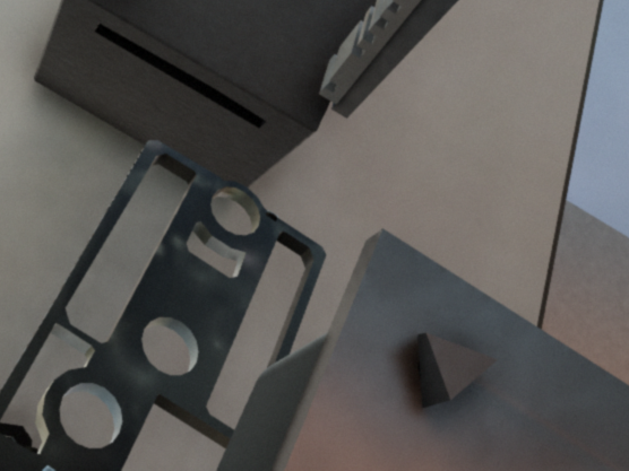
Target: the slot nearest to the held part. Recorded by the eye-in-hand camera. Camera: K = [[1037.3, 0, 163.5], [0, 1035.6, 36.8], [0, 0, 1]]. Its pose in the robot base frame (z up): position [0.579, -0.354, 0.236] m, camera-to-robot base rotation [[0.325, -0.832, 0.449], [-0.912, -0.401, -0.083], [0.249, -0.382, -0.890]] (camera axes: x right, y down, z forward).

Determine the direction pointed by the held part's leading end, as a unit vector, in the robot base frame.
[0.93, -0.17, -0.33]
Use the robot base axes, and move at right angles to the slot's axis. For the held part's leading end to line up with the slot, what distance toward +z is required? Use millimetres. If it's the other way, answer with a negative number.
-13.0
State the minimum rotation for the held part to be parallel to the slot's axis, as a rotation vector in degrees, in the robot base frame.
[-3, -19, 3]
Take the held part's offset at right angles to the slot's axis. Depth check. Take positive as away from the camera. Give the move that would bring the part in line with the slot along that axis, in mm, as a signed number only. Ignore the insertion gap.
+10.8
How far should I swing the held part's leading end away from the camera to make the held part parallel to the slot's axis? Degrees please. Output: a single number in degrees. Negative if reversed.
-19
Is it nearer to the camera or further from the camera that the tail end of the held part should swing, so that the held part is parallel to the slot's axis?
further
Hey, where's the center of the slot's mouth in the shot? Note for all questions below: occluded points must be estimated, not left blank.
(180, 75)
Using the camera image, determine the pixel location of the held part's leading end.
(238, 189)
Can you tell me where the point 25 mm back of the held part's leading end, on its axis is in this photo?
(190, 291)
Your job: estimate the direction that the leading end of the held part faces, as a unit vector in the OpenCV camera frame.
[0.38, -0.58, 0.72]
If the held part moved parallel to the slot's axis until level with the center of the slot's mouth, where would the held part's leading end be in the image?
(282, 102)
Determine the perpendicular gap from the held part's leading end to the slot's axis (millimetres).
23.2
